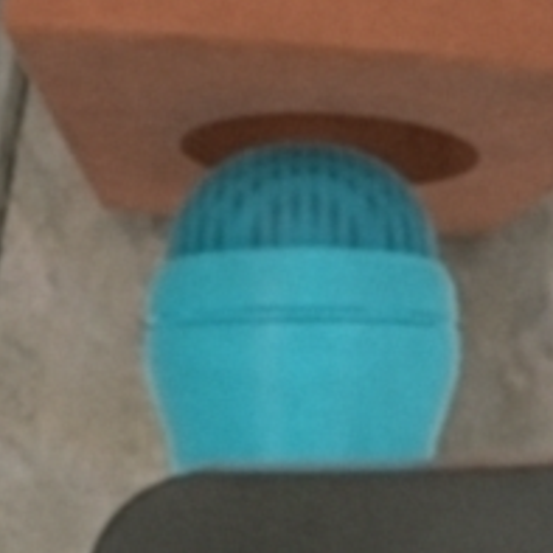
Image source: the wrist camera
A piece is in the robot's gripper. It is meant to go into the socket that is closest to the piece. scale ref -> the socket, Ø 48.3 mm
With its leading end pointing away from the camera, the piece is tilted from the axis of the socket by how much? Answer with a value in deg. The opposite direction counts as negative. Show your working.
If it were straight, the piece would be seen about 75° from end-on
It's seen about 75° from end-on
Its rear end leans 75 - 75 = 0°
Answer: 0
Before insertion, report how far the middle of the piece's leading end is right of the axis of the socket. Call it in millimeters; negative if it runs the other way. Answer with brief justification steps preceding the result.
Leading end at (301, 150), socket at (329, 155)
Gap along the axis ≈ 0.3 mm
Pushed straight in, it lands at (301, 148)
Its miss has a component of 27.9 px left
Scale that way ≈ 6.31 px/mm
Offset = 27.9 / 6.31 = 4.4 mm
Answer: -4.4
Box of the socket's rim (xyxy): [178, 112, 480, 189]
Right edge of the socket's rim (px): (478, 163)
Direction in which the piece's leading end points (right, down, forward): [0.00, -0.98, 0.22]
